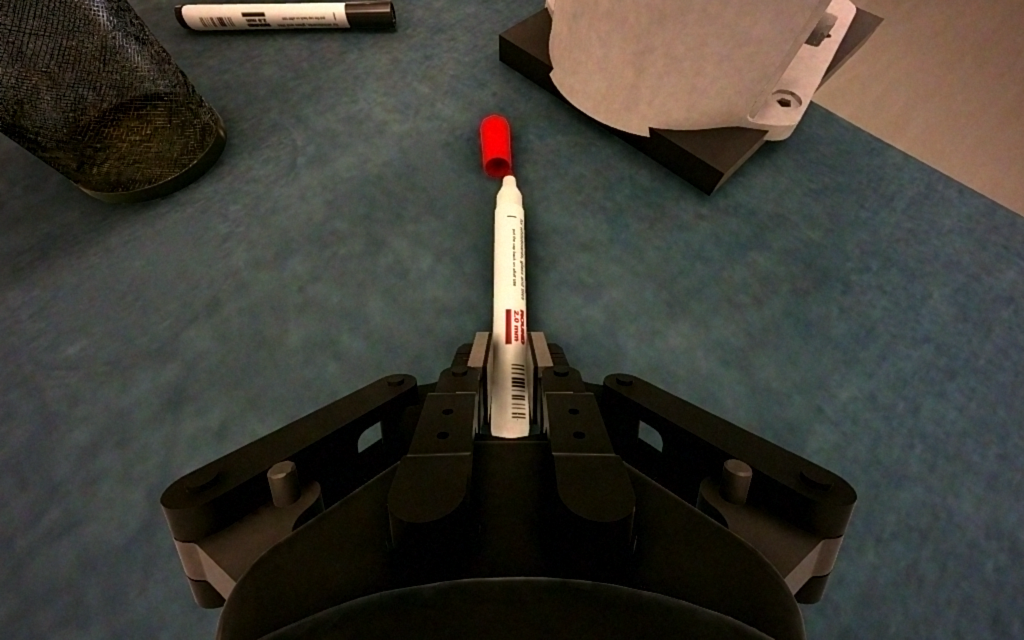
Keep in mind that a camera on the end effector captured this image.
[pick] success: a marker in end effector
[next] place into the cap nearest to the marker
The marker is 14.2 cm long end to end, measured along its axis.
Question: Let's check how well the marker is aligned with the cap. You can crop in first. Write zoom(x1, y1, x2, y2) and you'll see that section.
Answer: zoom(410, 110, 550, 250)
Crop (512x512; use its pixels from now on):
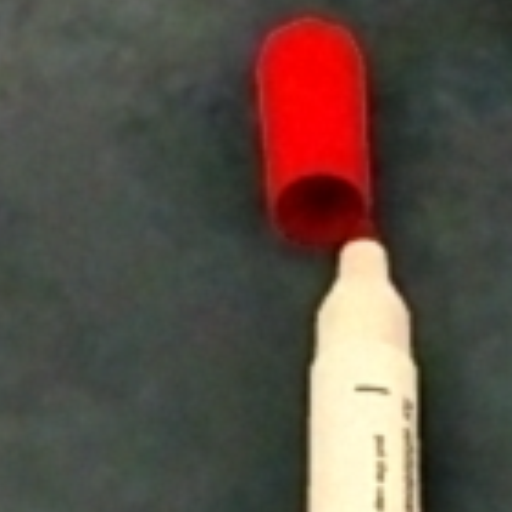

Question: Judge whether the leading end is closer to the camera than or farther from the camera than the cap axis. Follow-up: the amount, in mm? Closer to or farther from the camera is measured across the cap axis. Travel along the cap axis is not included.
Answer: 7.6 mm closer

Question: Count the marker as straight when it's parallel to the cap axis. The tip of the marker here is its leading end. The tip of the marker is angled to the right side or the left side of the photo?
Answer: It is angled to the right side.

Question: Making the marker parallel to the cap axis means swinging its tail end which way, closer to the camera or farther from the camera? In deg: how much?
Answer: 3° closer

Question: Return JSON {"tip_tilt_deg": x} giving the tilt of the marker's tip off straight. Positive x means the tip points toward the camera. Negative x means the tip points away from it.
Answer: {"tip_tilt_deg": 3}

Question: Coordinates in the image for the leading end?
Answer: (363, 223)

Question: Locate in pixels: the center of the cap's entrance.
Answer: (320, 210)

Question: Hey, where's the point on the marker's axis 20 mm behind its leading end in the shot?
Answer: (363, 336)

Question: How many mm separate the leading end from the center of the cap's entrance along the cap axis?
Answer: 11.2 mm

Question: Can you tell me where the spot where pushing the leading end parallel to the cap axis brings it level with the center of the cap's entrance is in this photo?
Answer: (358, 167)

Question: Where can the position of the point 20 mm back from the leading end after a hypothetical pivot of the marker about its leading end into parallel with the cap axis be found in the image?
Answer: (372, 330)

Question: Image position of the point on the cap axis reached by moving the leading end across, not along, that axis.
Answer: (324, 265)
